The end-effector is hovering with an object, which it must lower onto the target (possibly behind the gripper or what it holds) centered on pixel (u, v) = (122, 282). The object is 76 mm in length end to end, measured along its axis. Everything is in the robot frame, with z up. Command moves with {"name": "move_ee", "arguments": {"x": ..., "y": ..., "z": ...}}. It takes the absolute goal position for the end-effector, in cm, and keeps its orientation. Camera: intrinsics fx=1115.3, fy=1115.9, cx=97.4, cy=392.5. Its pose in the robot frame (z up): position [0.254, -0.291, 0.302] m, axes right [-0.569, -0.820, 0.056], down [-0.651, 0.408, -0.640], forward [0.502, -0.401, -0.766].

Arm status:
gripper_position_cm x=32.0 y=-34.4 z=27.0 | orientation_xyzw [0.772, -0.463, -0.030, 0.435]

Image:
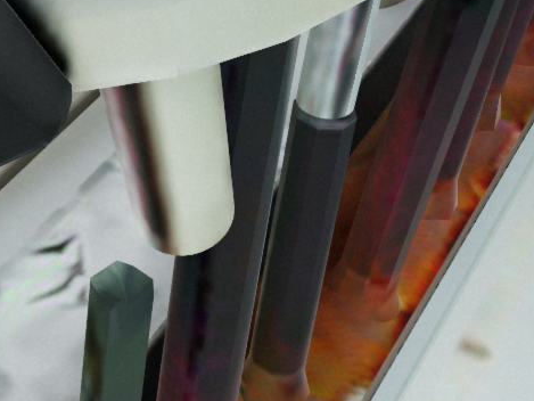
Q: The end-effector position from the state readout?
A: x=32.0 y=-34.4 z=27.0
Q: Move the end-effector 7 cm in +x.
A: {"name": "move_ee", "arguments": {"x": 39.0, "y": -34.4, "z": 27.0}}
